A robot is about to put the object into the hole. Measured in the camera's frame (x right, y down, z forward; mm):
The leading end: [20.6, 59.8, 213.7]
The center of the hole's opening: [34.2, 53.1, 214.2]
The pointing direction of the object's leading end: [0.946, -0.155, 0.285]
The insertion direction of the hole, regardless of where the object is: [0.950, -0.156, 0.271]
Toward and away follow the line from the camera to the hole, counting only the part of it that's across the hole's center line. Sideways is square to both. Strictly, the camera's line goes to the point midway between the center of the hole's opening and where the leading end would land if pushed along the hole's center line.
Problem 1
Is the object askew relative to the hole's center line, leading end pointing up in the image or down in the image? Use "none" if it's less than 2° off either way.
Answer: none
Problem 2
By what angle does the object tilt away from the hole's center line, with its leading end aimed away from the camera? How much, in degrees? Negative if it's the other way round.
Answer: 1
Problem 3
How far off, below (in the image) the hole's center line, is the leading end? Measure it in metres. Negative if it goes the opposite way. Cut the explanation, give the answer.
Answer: 0.003
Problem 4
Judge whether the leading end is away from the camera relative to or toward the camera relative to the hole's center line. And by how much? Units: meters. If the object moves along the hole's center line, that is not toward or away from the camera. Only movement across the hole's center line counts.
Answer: Away, 0.005 m
